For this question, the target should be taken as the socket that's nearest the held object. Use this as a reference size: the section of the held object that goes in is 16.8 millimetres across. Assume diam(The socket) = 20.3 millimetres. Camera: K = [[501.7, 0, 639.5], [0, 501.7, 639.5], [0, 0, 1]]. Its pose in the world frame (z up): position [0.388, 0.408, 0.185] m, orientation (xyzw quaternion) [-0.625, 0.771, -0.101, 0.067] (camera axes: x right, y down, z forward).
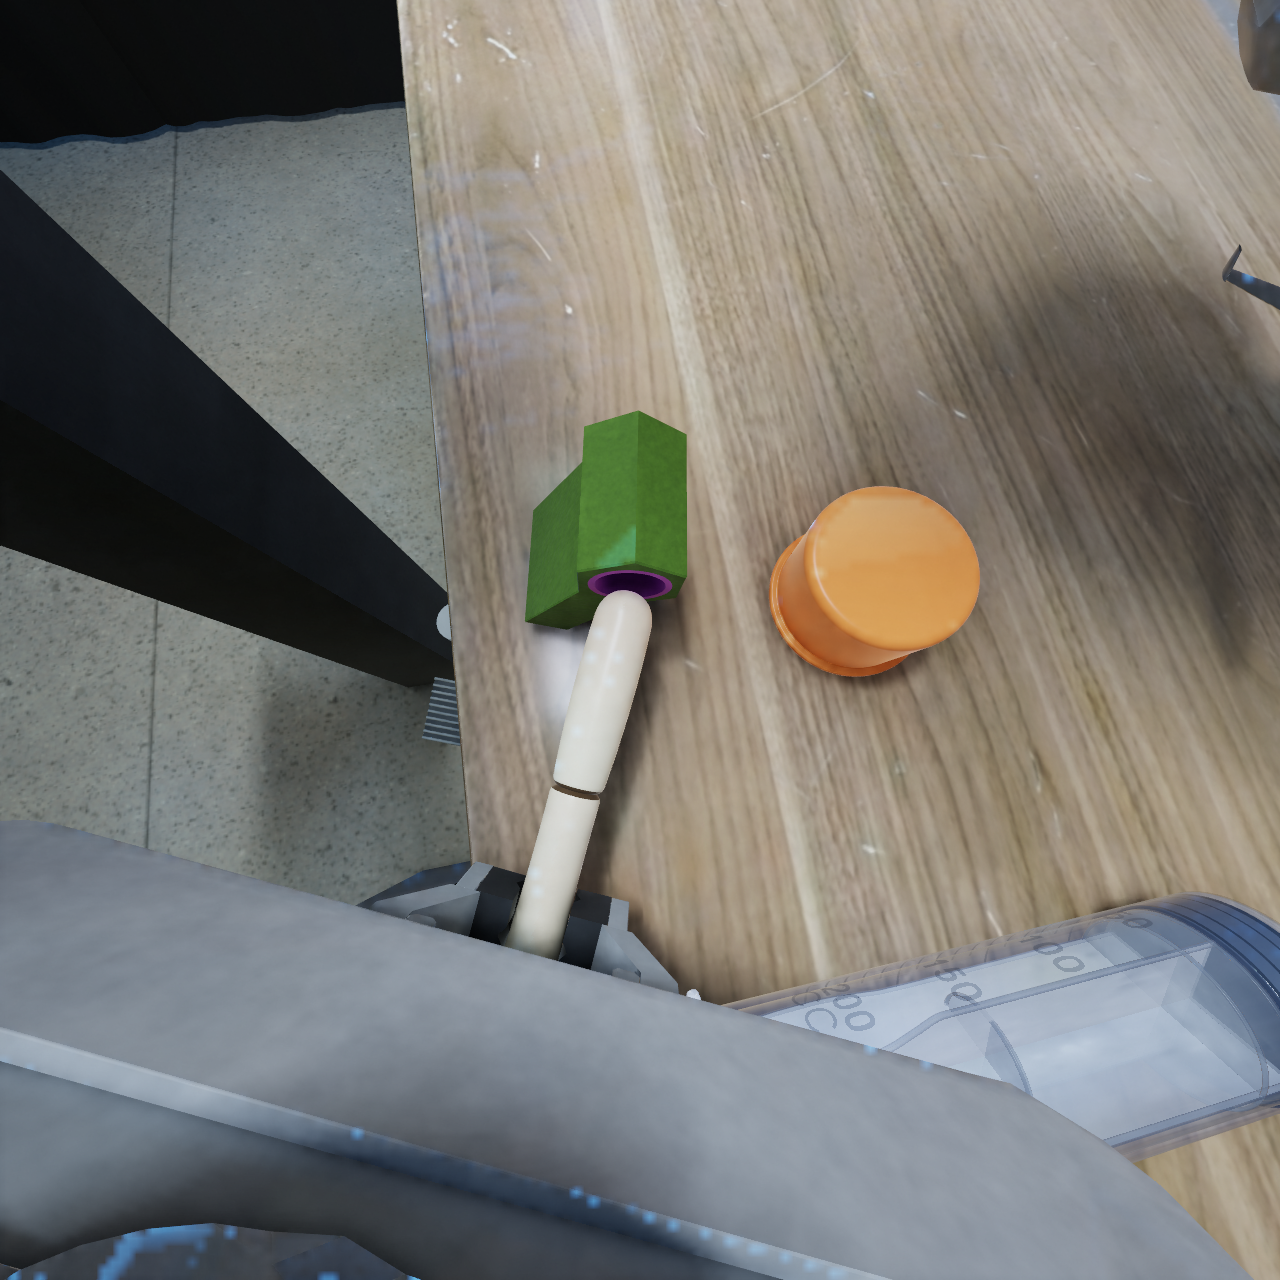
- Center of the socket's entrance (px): (629, 586)
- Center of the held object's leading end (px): (631, 592)
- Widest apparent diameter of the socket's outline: 72 px
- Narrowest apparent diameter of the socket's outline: 25 px
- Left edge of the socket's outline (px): (594, 585)
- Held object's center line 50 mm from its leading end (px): (582, 768)
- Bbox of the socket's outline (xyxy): [594, 572, 665, 597]
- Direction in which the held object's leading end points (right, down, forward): [0.26, -0.95, 0.16]
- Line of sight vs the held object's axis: 75.6 degrees
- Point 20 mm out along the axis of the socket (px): (628, 654)
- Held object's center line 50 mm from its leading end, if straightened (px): (626, 775)
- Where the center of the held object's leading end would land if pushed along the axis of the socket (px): (631, 586)
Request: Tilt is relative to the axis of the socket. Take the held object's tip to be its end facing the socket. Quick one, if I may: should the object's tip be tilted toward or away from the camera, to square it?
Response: Away
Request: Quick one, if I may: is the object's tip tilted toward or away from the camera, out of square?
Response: Toward
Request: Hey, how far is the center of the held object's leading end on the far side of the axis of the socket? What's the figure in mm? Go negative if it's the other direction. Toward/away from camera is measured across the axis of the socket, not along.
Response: -0.1
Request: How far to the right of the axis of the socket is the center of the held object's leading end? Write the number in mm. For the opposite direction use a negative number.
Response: 0.3
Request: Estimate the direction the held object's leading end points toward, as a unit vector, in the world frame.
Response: [0.89, -0.45, 0.08]
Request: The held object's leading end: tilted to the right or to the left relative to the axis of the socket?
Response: Right
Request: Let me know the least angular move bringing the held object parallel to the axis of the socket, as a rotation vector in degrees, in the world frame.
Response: [1, 4, 14]
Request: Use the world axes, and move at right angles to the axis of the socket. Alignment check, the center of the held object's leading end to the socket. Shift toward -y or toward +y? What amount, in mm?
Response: +y, 0.3 mm
